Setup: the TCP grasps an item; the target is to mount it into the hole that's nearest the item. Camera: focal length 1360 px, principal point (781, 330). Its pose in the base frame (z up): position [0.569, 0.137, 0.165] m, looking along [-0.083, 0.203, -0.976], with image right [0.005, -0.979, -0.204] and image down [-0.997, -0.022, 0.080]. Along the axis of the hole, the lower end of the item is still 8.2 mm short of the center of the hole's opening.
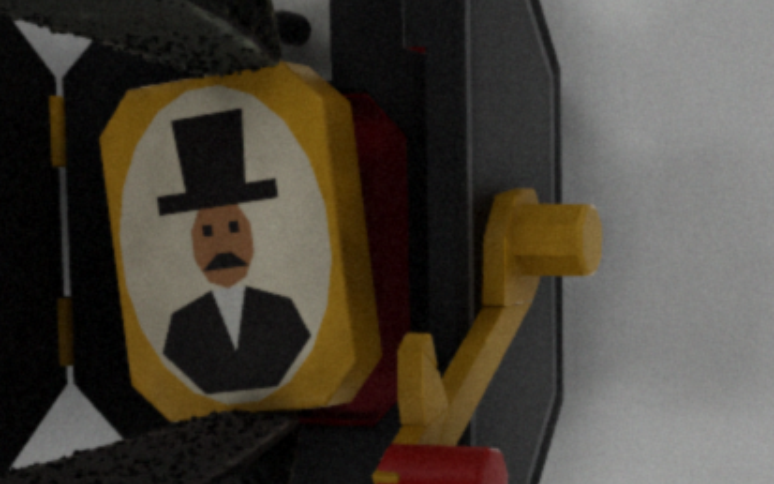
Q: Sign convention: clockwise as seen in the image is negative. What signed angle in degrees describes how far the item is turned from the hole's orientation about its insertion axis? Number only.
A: 8
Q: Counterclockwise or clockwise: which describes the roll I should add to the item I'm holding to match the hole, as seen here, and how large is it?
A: Clockwise, 8°.
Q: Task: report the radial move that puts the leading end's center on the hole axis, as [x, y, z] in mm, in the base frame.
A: [-2.4, 0.4, 0.0]
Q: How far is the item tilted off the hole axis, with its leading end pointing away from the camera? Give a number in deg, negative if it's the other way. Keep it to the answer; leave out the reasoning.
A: -4
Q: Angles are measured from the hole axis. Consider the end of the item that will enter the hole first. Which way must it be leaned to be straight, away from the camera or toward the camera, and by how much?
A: Away from the camera, 4°
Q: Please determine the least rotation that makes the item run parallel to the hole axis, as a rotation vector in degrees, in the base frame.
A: [4, -1, 0]
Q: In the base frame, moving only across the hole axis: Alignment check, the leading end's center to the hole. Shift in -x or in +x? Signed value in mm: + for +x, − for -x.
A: -2
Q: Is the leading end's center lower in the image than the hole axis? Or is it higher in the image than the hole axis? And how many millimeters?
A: higher, 2 mm
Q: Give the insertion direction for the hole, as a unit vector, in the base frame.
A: [0.00, 0.00, -1.00]
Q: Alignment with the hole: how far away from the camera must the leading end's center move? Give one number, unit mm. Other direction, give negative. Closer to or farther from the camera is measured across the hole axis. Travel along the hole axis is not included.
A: 1
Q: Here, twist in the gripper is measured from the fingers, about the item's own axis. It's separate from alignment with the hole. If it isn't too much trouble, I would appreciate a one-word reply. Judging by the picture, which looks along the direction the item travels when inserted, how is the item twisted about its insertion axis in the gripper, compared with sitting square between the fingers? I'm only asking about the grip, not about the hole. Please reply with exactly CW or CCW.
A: CCW
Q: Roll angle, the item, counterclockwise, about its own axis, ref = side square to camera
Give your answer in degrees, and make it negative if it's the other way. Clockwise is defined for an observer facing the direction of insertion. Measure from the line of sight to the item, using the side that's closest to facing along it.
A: 7
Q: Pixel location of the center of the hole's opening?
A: (284, 260)
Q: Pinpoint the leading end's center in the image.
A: (255, 245)
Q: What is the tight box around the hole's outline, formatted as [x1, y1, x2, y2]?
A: [163, 91, 409, 427]
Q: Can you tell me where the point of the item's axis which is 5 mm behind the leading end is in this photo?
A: (232, 245)
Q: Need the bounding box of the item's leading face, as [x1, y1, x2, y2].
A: [127, 60, 389, 420]
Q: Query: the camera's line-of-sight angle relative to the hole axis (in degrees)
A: 32°
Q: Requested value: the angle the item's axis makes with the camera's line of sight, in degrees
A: 37°
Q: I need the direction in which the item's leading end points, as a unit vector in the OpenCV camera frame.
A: [0.28, -0.06, 0.96]
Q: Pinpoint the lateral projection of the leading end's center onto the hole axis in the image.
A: (253, 262)
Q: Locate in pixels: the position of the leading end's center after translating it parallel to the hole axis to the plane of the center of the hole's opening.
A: (286, 244)
